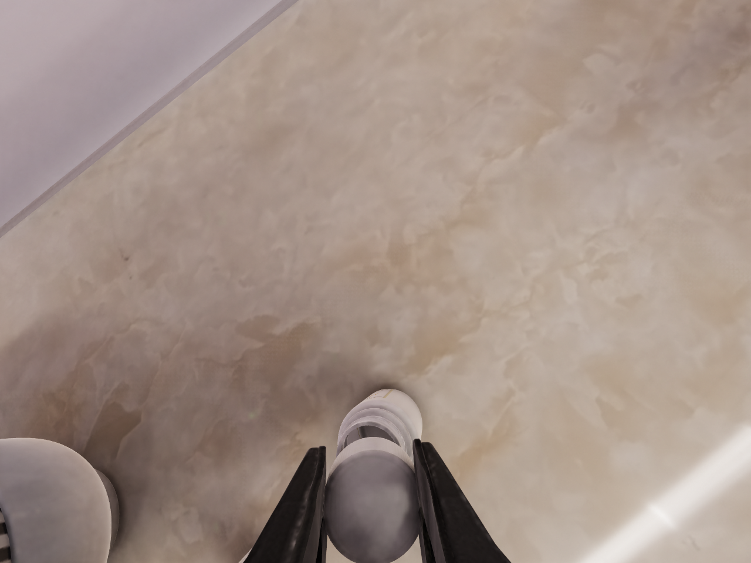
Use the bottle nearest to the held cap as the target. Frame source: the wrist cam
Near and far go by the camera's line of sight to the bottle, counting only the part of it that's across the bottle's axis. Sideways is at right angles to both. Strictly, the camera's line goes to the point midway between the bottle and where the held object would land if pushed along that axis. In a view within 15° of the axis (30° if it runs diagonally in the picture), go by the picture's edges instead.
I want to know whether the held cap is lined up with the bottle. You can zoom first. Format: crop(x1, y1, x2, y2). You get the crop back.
crop(260, 353, 470, 563)
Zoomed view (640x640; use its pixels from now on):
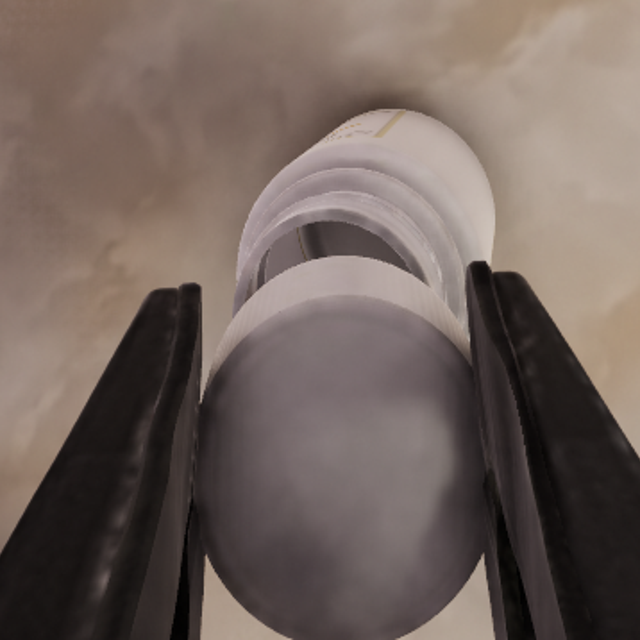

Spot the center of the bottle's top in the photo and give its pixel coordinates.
(332, 323)

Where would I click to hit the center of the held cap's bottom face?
(344, 405)

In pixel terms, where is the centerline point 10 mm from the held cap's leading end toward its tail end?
(345, 453)

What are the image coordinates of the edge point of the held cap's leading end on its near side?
(407, 271)

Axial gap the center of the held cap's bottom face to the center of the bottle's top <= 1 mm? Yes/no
No

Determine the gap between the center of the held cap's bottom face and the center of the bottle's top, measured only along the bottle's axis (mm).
10

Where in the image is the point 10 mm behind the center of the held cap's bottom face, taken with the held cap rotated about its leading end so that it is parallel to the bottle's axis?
(324, 452)

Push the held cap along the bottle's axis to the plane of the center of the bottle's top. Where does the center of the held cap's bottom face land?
(361, 366)

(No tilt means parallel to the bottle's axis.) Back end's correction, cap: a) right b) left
b

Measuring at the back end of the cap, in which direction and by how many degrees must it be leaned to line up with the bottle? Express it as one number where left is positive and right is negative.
+10°

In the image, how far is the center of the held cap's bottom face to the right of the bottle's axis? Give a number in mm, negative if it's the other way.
5

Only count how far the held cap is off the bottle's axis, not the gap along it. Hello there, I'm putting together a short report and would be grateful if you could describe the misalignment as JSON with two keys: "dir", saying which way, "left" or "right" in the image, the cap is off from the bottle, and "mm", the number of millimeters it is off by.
{"dir": "right", "mm": 5}

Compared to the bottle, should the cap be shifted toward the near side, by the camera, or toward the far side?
Toward the near side, 2 mm.

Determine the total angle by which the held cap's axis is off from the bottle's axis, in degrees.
11
